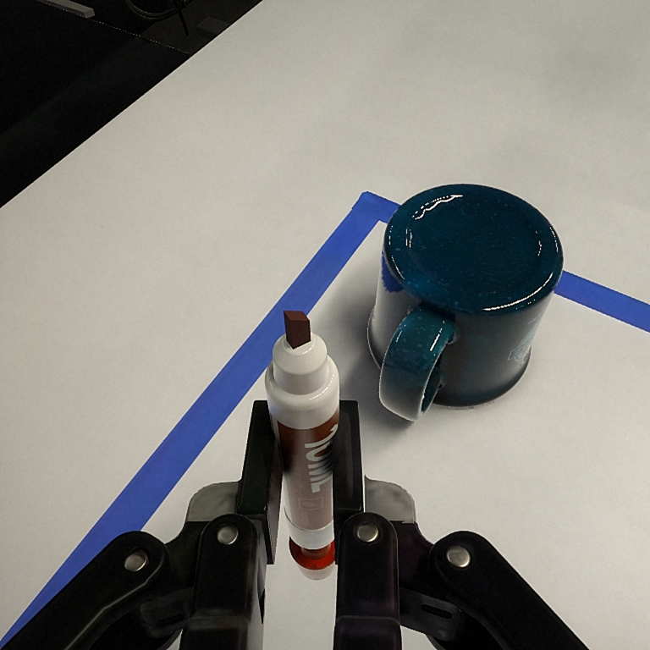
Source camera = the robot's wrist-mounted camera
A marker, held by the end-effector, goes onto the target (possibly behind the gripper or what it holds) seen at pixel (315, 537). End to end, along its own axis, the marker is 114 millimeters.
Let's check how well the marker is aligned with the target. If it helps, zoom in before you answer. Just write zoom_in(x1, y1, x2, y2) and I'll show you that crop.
zoom_in(270, 470, 370, 570)
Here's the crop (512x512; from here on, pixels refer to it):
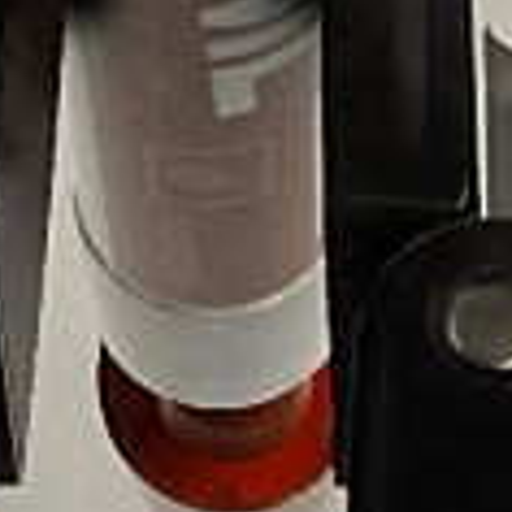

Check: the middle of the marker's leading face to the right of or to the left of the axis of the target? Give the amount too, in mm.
left, 0.2 mm

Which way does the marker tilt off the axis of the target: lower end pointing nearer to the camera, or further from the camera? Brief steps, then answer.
If it were straight, the marker would be seen about 19° from end-on
It's seen about 21° from end-on
Its upper end leans 21 - 19 = 2° further from the camera, so its lower end points nearer to the camera
Answer: nearer

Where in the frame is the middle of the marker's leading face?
(222, 276)

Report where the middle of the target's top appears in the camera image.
(230, 347)

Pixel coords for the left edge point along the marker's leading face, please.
(88, 288)

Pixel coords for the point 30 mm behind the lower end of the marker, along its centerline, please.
(207, 85)

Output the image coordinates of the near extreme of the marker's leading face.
(233, 410)

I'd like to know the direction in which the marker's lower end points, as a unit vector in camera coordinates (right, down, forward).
[0.02, 0.62, 0.78]

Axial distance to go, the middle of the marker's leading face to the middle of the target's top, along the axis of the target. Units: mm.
5.9 mm

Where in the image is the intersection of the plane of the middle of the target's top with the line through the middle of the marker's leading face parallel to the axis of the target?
(224, 304)

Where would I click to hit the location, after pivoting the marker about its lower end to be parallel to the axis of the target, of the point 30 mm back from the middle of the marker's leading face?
(208, 107)

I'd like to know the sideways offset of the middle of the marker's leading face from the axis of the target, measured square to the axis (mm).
2.9 mm
